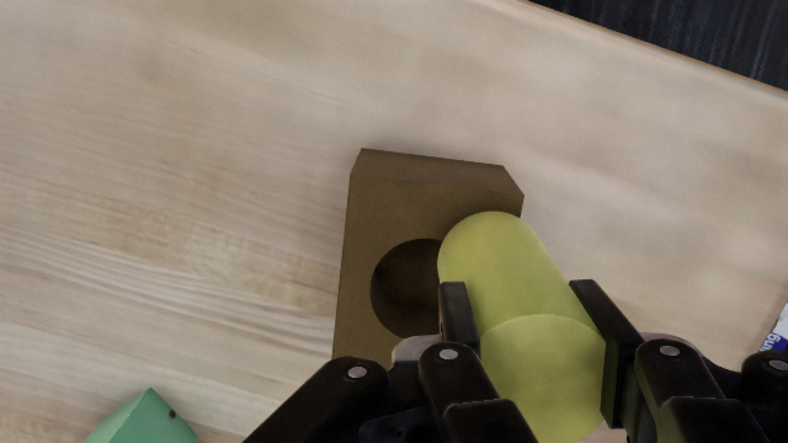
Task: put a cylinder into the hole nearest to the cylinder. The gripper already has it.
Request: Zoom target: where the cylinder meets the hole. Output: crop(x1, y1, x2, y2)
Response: crop(220, 13, 650, 443)
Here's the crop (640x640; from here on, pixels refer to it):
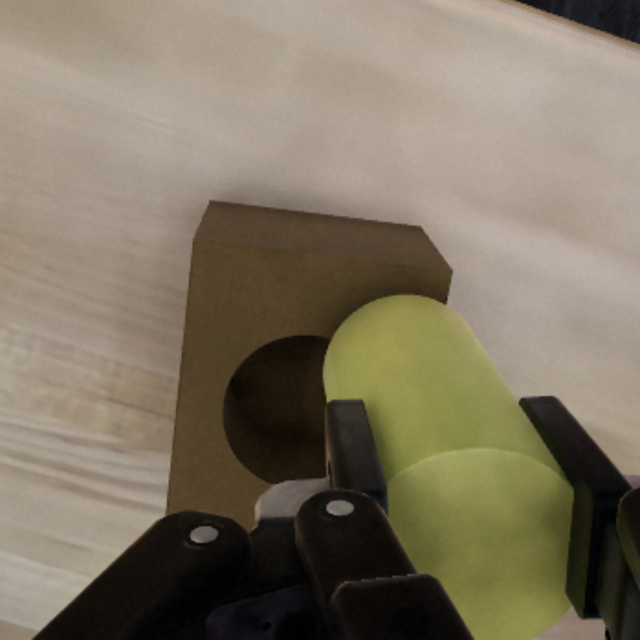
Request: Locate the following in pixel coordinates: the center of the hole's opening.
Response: [305, 415]
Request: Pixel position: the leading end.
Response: [401, 371]
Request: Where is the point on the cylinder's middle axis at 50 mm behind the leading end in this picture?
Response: [439, 475]
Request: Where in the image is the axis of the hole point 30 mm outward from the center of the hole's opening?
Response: [309, 473]
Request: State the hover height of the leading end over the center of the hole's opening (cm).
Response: 0.33 cm
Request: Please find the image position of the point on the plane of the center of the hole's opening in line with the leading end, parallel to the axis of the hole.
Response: [399, 366]
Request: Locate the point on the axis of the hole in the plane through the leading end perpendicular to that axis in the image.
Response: [305, 421]
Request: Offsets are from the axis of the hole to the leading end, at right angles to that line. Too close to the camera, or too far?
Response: Too close.
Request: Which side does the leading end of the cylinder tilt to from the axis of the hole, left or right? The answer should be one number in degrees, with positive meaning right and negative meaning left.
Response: -0.3
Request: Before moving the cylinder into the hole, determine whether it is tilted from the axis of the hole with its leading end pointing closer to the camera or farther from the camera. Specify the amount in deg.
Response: closer, 1.0 degrees
